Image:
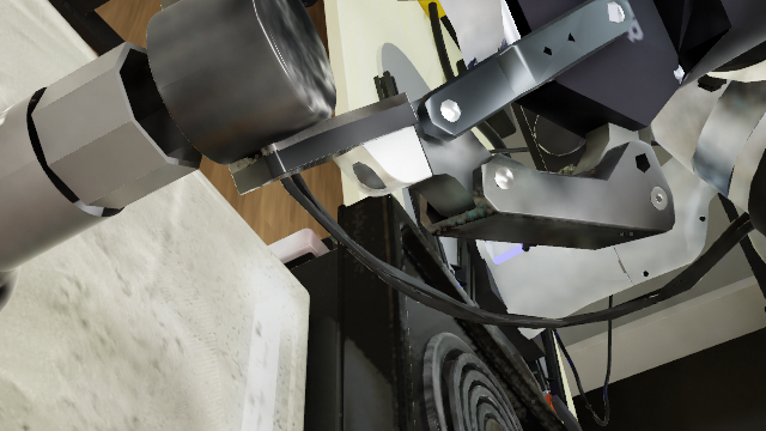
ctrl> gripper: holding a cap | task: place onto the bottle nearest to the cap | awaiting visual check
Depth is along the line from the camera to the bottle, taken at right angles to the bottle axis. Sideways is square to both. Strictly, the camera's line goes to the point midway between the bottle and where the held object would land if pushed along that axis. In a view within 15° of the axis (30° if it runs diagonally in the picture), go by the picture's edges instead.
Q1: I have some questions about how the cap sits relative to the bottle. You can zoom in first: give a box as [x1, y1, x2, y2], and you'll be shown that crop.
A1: [30, 0, 350, 320]
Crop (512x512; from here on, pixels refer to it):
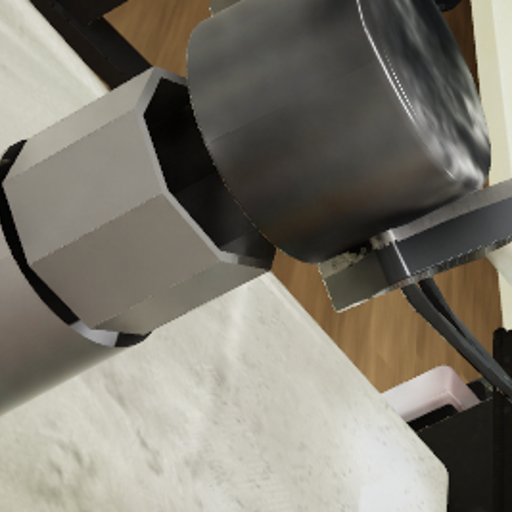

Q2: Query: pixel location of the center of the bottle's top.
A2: (213, 169)

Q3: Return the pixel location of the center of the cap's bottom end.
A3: (265, 143)

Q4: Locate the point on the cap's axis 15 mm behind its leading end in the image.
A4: (367, 94)

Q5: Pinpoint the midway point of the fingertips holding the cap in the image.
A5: (292, 138)

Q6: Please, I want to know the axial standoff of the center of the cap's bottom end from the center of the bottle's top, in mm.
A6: 6.2 mm

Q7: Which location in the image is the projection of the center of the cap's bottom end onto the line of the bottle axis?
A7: (253, 147)

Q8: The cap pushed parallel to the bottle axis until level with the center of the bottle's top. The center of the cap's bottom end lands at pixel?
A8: (225, 164)

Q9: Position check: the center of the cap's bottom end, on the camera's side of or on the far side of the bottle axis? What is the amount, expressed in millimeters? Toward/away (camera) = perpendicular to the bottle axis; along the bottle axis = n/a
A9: Far side, 3.7 mm

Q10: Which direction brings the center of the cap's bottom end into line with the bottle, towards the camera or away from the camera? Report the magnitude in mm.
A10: Towards, 3.7 mm

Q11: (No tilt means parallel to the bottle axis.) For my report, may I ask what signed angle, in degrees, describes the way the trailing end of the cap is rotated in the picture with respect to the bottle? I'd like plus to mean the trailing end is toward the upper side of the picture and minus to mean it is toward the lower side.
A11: -3°

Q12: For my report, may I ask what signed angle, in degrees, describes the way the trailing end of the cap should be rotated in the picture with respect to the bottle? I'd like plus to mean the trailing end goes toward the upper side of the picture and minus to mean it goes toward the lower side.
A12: +3°

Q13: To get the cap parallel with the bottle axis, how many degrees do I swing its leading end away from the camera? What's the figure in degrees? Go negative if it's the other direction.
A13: 1
